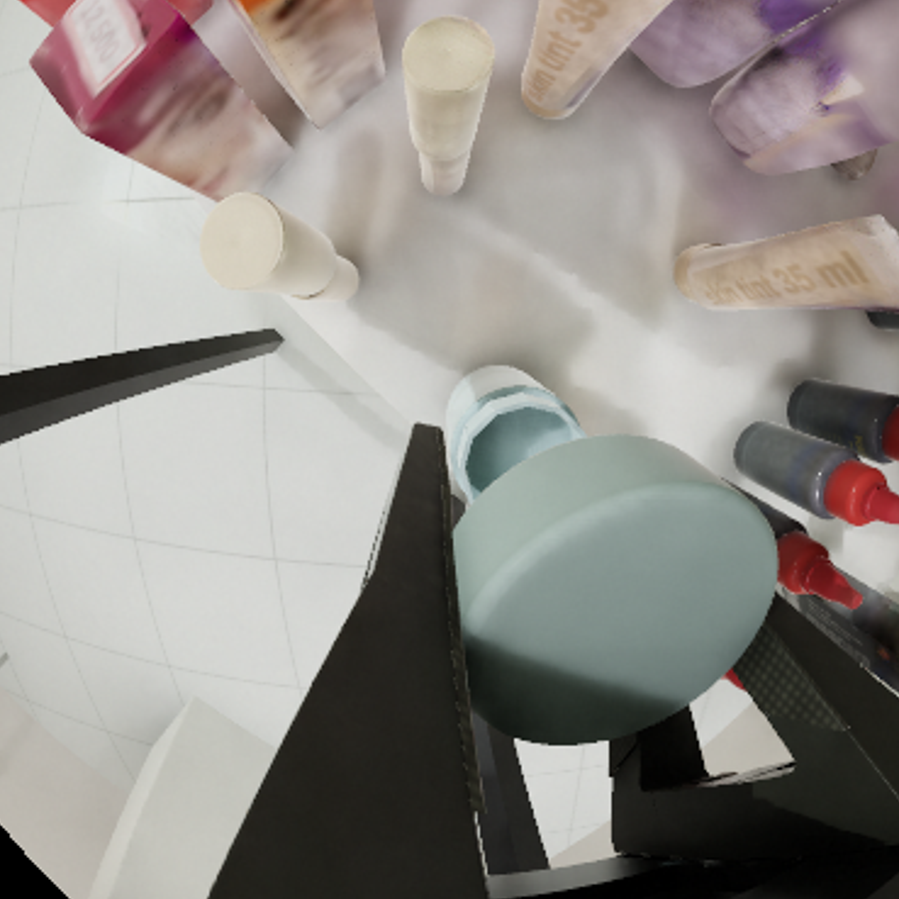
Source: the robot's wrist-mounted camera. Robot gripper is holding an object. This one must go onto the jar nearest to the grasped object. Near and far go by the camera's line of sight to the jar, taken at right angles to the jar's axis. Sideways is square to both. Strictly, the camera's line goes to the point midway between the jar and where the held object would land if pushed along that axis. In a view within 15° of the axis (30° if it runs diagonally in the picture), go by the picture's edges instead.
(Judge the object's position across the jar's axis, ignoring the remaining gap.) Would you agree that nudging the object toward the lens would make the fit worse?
Yes
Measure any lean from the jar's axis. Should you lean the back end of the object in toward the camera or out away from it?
toward
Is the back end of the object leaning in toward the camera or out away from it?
away
